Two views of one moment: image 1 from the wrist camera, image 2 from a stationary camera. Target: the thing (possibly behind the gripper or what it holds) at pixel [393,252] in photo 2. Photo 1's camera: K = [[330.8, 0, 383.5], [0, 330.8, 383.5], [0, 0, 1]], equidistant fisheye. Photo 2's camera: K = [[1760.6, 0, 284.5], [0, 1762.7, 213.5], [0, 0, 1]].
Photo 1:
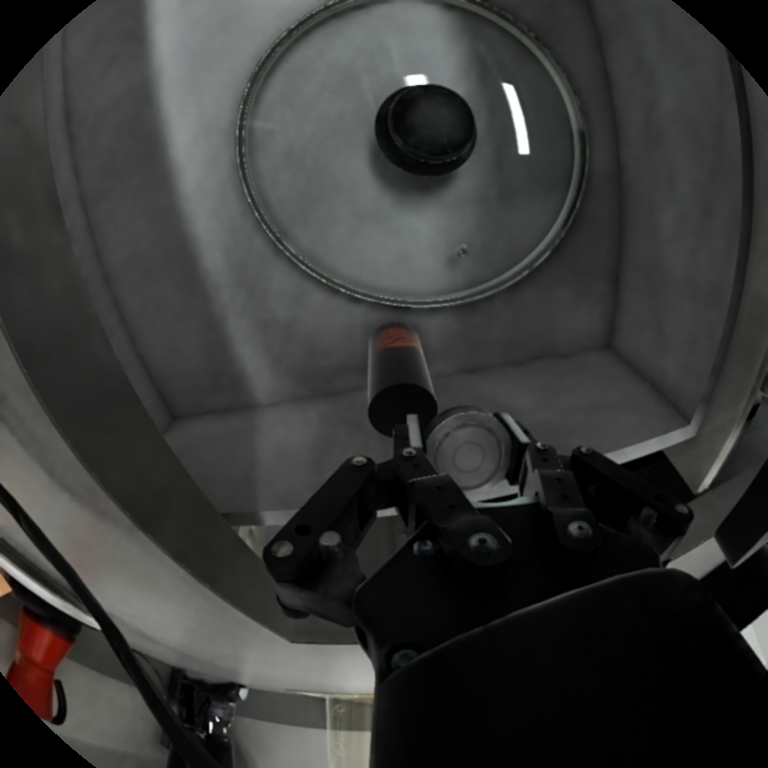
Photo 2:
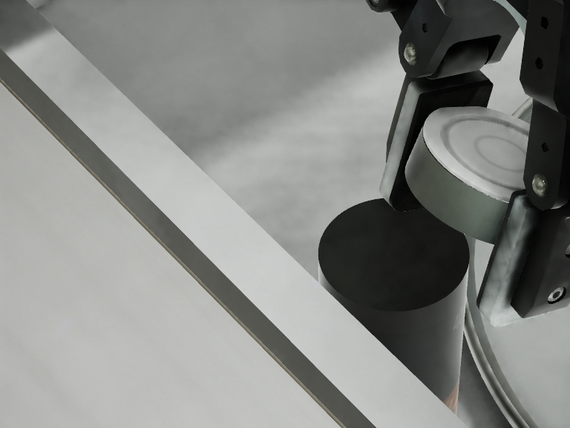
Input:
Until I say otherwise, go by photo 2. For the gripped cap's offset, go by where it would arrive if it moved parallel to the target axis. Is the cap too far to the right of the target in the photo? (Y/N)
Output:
Y
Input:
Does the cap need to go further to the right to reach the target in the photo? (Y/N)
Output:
N
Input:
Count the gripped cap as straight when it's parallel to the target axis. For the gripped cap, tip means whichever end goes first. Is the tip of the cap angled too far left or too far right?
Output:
Too far left
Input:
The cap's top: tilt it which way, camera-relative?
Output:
Toward the camera.
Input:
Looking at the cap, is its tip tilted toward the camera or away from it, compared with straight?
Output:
toward
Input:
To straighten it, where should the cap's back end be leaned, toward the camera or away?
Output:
It should be leaned toward the camera.
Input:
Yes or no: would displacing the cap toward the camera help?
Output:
No
